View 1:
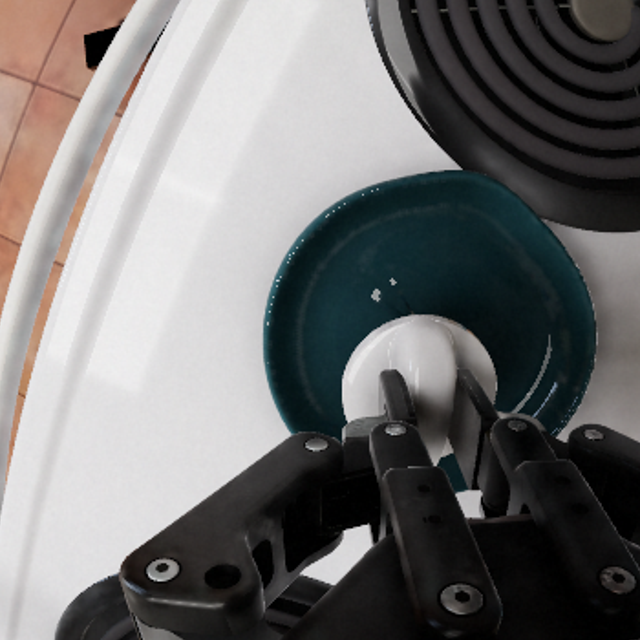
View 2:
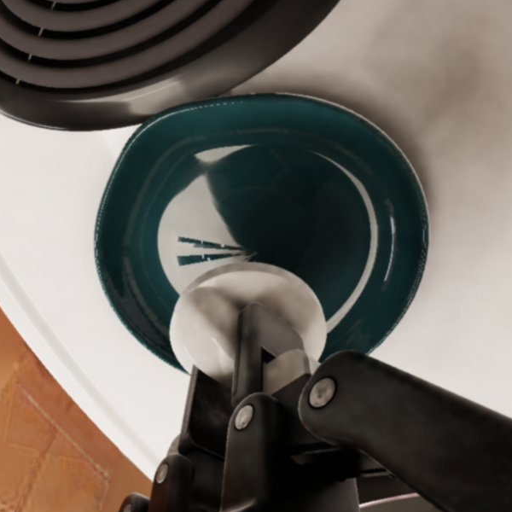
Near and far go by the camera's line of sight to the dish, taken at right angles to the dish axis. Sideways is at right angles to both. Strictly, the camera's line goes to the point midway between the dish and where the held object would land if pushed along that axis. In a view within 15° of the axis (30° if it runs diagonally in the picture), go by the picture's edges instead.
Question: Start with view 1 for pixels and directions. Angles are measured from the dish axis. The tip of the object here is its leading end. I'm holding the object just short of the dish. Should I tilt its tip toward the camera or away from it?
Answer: Away from the camera.
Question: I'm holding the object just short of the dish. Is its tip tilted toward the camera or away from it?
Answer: Toward the camera.
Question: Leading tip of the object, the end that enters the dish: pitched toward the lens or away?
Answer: Toward the lens
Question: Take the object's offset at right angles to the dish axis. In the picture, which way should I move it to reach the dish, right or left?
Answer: right
